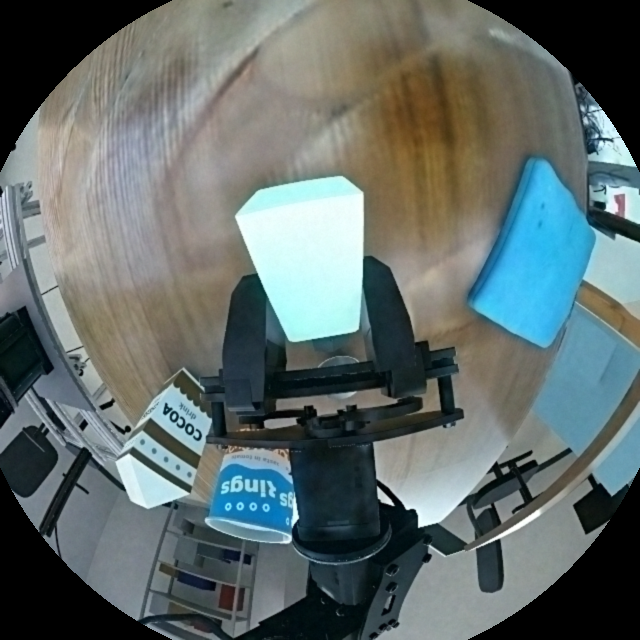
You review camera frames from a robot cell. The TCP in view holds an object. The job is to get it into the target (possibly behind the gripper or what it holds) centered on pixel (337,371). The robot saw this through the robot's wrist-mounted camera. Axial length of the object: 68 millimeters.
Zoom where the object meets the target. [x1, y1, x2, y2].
[120, 120, 470, 470]
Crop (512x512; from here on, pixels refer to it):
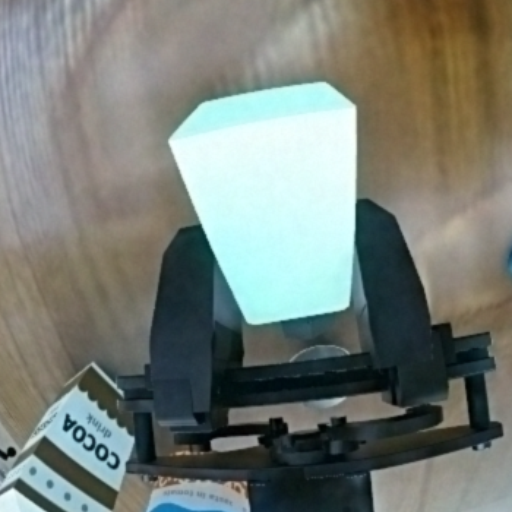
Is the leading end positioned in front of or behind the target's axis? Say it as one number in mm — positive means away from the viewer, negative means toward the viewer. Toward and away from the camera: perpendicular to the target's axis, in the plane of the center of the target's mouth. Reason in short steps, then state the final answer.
Leading end at [303, 314], target at [318, 367]
Gap along the axis ≈ 28.1 mm
Pushed straight in, it lands at [319, 374]
Its miss has a component of 7.0 px toward the viewer
Scale that way ≈ 1.8 px/mm
Offset = 7.0 / 1.8 = 3.9 mm
=> -3.9
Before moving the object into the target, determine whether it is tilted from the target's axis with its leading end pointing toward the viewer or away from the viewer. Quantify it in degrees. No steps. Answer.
Away, 12 degrees
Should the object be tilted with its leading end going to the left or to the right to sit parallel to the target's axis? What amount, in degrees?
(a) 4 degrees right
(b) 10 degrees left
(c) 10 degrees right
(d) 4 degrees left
a
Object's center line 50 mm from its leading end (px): [278, 170]
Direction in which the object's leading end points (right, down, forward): [0.14, 0.74, 0.66]
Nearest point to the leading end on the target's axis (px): [302, 308]
